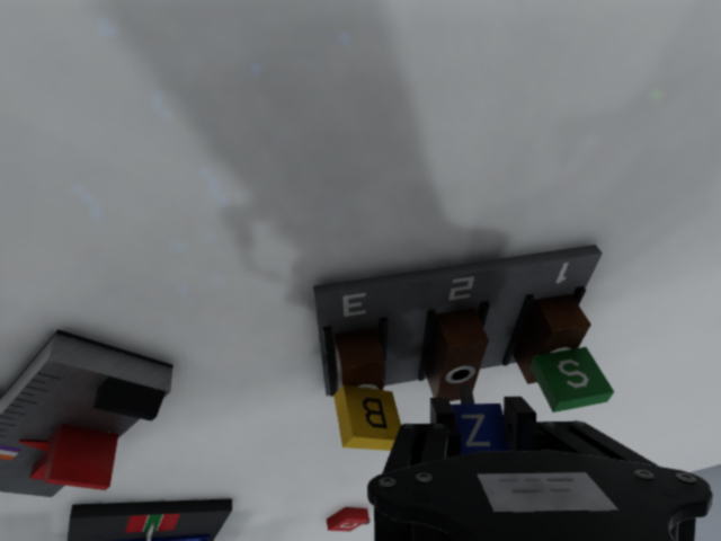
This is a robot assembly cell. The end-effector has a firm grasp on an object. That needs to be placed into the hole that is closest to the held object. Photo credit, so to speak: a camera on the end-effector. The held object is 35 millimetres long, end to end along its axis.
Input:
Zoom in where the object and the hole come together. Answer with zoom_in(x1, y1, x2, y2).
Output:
zoom_in(410, 350, 530, 470)
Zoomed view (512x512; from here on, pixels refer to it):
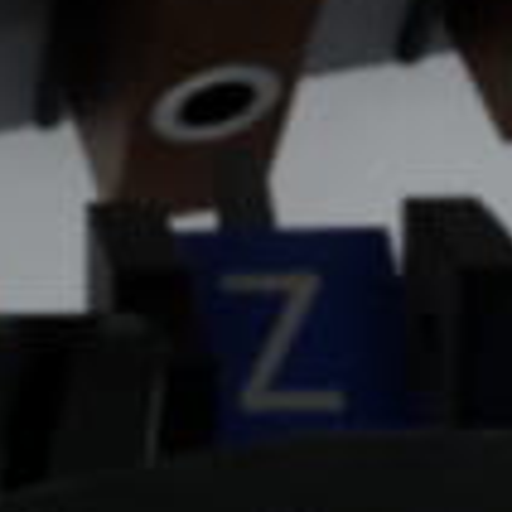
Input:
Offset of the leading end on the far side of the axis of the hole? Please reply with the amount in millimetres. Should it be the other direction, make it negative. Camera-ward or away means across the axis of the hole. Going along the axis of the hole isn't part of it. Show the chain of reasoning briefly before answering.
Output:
Leading end at (233, 154), hole at (216, 104)
Gap along the axis ≈ 5.0 mm
Pushed straight in, it lands at (217, 113)
Its miss has a component of 9.4 px further from the camera
Scale that way ≈ 4.56 px/mm
Offset = 9.4 / 4.56 = 2.1 mm
Final answer: 2.1
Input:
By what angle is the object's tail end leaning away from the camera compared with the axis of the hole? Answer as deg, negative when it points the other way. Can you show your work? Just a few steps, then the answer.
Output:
If it were straight, the object would be seen about 63° from end-on
It's seen about 59° from end-on
Its tail end leans 63 - 59 = 4° nearer to the camera, so its leading end points further from the camera
Final answer: -4
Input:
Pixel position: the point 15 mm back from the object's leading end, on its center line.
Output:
(258, 286)
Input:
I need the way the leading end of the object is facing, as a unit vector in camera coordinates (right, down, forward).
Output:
[-0.01, -0.71, 0.71]
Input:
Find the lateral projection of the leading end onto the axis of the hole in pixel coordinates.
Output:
(232, 145)
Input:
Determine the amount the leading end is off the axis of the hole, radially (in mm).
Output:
2.1
